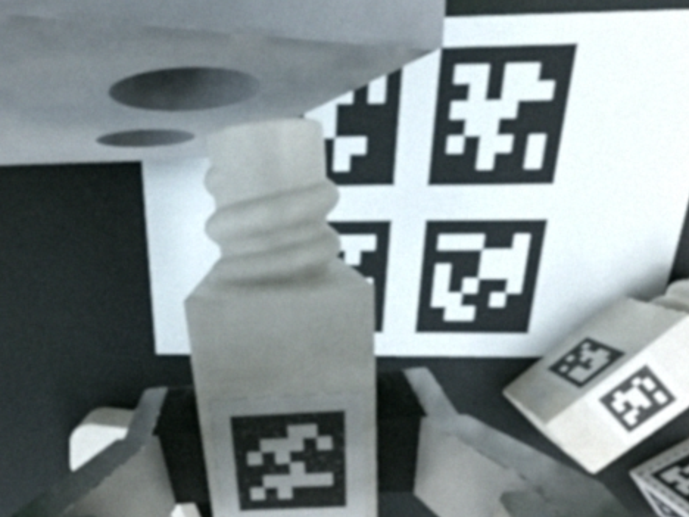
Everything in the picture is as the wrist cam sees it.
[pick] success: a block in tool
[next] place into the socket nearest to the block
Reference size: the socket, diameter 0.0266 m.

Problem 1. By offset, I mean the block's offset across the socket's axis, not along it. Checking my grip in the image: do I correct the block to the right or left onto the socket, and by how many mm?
Left, 13.0 mm
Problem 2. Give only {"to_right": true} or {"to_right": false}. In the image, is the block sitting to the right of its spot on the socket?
{"to_right": true}
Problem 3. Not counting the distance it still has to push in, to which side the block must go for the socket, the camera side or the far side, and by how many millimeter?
To the far side, 4.3 mm.
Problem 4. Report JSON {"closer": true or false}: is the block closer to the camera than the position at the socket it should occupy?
{"closer": true}
